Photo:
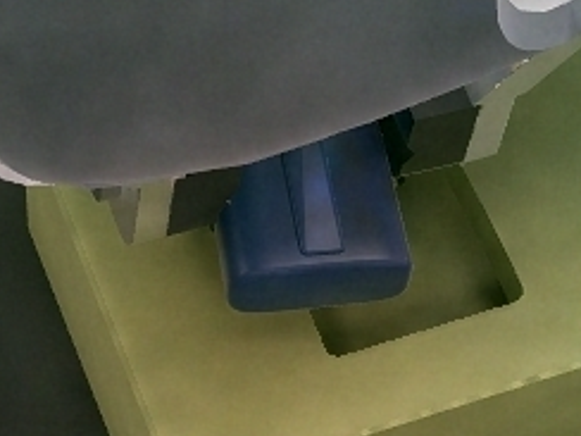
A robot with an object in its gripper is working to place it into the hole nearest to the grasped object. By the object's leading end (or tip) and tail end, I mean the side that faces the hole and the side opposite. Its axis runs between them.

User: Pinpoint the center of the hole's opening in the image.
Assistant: (372, 202)
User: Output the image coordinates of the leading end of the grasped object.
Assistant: (292, 190)
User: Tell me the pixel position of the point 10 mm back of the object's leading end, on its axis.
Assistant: (301, 152)
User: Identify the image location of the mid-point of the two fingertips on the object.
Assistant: (291, 159)
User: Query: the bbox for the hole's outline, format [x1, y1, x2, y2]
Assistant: [221, 54, 528, 359]
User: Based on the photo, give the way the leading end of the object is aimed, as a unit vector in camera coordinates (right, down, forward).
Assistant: [-0.12, 0.46, 0.88]
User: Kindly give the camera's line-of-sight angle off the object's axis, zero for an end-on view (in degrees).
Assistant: 31
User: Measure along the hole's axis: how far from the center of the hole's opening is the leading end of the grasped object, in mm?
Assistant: 5.6 mm
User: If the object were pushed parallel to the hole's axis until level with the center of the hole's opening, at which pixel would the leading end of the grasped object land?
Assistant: (290, 212)
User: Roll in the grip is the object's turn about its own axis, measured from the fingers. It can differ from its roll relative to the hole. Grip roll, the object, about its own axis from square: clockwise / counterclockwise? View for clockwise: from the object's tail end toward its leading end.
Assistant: Clockwise
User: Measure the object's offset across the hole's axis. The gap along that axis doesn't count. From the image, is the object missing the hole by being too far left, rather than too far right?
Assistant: Yes
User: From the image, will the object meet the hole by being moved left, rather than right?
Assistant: No
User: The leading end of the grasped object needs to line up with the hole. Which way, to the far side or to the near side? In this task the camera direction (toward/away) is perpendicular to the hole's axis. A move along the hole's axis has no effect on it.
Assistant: Far side
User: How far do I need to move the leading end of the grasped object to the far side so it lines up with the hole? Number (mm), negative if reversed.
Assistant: 3.0
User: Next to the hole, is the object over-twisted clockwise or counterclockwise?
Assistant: clockwise
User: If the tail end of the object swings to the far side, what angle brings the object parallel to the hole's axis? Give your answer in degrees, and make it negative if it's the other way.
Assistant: 1
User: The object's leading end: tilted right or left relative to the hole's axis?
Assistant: Left
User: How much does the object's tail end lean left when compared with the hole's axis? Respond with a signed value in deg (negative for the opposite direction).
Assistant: -5
